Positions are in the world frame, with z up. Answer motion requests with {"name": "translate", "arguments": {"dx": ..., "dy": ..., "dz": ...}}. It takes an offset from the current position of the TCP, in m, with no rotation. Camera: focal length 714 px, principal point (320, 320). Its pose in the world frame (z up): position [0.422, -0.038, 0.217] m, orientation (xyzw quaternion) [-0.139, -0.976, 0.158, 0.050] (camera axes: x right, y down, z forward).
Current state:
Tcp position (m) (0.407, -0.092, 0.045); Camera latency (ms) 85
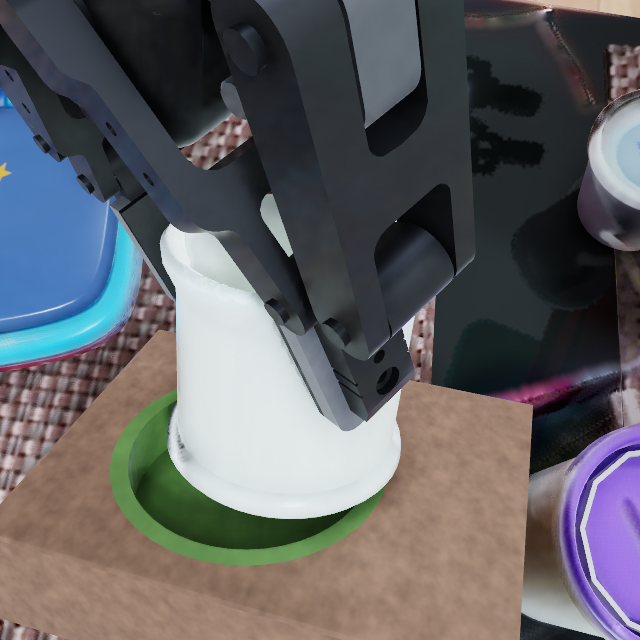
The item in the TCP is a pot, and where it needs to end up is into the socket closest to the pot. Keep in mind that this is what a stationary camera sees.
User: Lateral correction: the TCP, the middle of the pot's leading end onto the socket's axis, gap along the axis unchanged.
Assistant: {"name": "translate", "arguments": {"dx": 0.010, "dy": 0.000, "dz": 0.002}}
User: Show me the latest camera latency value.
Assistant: 85 ms
